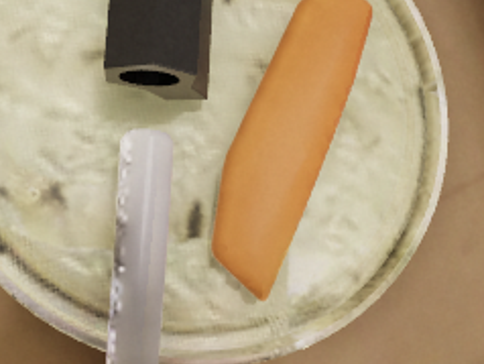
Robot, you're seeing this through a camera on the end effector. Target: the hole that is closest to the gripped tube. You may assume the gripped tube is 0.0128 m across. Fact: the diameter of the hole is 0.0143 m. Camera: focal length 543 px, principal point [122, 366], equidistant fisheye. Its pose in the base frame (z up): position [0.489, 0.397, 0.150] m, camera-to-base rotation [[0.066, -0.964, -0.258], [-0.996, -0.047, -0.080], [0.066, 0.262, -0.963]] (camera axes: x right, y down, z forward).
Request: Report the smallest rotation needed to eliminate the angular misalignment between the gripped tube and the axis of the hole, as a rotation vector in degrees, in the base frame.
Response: [0, -4, 0]
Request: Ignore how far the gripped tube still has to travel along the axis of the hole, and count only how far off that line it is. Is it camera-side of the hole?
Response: No.
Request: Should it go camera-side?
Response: Yes.
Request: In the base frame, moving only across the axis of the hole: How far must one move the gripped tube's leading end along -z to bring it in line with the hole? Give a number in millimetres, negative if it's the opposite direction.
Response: -6
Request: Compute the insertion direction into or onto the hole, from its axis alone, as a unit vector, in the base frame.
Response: [1.00, 0.00, 0.00]
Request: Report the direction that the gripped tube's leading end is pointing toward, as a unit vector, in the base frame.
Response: [1.00, 0.00, -0.07]
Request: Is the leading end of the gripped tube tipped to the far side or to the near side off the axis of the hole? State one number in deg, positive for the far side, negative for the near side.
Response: 4
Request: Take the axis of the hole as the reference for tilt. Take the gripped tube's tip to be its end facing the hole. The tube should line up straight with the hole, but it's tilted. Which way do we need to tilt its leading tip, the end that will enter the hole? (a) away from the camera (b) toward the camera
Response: b
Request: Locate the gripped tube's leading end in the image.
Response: [147, 134]
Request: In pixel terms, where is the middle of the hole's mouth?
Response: [149, 78]
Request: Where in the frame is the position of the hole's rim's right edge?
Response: [180, 80]
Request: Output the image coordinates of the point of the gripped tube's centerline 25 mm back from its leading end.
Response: [141, 235]
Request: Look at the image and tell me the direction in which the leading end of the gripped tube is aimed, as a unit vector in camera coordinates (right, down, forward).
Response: [0.06, -0.98, -0.19]
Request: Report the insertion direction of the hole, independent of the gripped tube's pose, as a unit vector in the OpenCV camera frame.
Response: [0.07, -0.96, -0.26]
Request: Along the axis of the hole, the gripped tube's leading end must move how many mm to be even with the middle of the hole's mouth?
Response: 13 mm
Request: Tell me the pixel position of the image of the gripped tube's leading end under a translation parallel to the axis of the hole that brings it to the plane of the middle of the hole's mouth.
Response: [151, 84]
